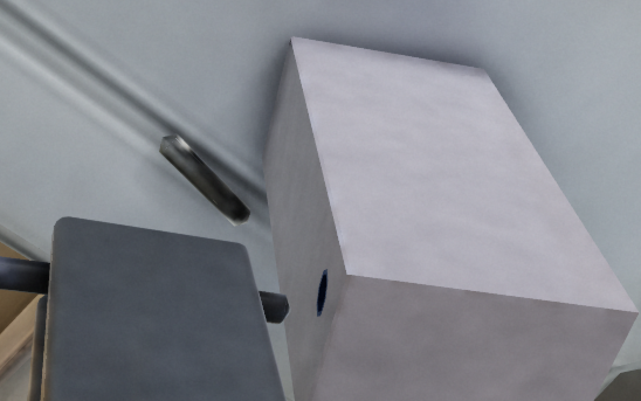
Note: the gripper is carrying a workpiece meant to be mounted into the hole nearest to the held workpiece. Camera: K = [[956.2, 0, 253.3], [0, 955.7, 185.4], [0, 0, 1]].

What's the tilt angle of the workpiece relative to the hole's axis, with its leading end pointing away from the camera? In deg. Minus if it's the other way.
7
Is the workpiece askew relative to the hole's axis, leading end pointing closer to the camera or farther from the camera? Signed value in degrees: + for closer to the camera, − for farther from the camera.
-7
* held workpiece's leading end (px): x=292, y=310
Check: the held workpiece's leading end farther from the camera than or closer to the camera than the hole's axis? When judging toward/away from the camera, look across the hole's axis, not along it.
closer
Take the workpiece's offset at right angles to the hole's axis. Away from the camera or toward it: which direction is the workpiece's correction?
Away from the camera.
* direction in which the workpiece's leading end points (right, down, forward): [0.95, 0.16, 0.27]
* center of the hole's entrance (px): x=322, y=292
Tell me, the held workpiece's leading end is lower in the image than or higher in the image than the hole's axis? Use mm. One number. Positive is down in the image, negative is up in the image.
3.1
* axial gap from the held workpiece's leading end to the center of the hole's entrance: 5.9 mm
